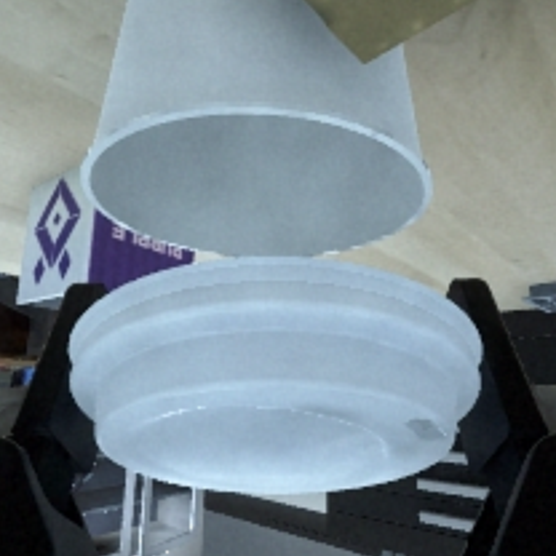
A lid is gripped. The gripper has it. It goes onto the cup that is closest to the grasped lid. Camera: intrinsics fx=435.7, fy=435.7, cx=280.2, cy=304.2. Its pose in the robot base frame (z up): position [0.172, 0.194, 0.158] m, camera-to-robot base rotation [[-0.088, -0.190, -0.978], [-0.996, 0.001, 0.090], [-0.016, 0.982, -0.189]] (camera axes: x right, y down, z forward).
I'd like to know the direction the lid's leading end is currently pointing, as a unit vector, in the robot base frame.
[-0.40, 0.05, -0.91]

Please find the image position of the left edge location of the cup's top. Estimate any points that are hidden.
[93, 205]

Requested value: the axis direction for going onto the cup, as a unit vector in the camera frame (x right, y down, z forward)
[0.02, -0.98, 0.19]

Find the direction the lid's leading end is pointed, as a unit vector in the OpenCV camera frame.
[0.00, -0.82, 0.57]

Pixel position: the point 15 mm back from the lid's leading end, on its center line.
[275, 454]

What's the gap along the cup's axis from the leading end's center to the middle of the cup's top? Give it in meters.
0.040 m

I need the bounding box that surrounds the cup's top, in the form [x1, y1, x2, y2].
[80, 106, 432, 258]

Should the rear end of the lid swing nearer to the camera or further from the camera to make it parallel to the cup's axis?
further

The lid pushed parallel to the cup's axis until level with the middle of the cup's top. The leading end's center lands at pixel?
[279, 210]

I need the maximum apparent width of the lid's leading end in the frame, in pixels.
411 px

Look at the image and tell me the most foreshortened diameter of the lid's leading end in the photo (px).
187 px

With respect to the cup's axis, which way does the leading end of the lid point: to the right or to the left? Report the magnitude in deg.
0°

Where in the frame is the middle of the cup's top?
[259, 210]

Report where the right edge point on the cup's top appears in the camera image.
[422, 215]

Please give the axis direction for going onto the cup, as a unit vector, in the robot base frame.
[0.00, 0.00, -1.00]

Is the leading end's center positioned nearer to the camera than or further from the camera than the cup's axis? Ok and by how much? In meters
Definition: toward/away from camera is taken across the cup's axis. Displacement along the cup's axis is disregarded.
0.000 m

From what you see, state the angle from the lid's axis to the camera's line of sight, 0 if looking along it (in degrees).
65°
